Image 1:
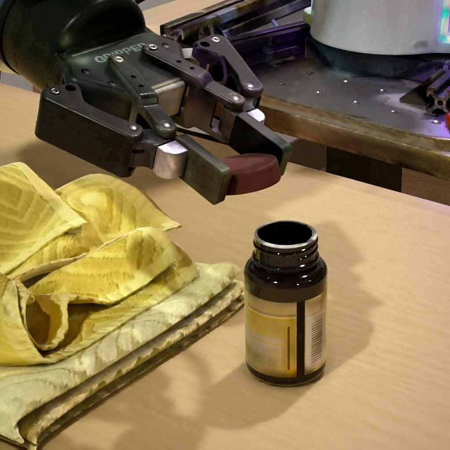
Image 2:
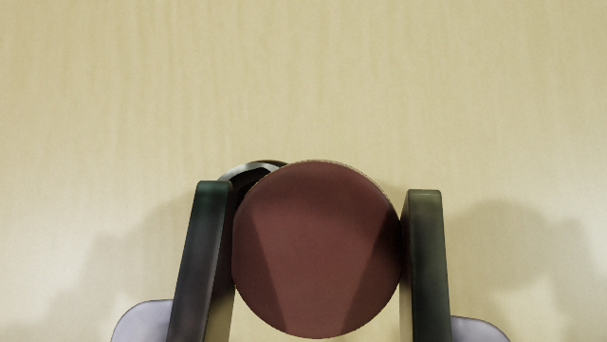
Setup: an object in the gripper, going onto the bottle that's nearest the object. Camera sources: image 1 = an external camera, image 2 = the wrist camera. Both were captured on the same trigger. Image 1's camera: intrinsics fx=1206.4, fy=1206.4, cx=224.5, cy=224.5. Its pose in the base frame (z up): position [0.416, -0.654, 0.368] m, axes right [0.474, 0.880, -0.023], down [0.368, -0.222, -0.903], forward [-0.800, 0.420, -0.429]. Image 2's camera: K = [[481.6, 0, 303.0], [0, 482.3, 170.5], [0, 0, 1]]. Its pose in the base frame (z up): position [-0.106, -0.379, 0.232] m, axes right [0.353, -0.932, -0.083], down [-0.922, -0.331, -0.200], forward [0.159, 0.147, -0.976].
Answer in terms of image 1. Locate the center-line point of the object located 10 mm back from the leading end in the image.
[239, 165]
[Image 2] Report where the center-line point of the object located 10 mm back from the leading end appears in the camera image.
[314, 249]
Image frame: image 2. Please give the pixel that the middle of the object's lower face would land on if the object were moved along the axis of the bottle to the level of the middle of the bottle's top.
[323, 249]
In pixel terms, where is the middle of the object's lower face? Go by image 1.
[242, 183]
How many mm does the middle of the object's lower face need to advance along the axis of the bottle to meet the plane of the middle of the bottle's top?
34.9 mm
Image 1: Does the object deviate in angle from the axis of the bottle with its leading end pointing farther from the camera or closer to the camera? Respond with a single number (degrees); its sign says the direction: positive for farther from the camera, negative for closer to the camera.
-7.2
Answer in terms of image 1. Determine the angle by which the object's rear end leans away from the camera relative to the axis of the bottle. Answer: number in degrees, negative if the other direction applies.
7.2
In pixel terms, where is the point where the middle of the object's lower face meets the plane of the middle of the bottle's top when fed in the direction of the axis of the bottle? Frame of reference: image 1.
[243, 241]
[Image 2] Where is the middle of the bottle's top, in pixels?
[254, 214]
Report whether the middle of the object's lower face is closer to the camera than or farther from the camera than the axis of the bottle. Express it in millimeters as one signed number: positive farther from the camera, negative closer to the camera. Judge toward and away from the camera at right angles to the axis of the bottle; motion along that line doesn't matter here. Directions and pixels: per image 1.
-10.0
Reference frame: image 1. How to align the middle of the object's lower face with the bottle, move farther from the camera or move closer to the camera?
Farther
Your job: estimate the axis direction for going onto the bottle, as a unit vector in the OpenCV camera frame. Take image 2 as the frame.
[0.08, 0.20, 0.98]
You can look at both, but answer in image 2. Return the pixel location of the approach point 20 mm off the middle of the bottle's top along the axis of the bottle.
[241, 206]
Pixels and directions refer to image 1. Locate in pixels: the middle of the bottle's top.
[285, 233]
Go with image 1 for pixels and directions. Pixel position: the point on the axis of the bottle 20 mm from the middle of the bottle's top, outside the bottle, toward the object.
[285, 200]
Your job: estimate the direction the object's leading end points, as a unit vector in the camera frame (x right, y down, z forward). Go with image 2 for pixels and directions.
[0.09, 0.01, 1.00]
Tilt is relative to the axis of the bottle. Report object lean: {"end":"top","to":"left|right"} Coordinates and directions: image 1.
{"end":"top","to":"left"}
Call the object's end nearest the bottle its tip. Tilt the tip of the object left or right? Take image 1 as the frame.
Left
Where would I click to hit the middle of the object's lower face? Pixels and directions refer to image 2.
[317, 243]
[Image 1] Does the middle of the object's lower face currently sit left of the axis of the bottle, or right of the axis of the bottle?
Left
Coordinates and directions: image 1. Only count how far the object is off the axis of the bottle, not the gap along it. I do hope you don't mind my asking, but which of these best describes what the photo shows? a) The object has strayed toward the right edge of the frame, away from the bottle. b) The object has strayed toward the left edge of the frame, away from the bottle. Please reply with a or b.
b
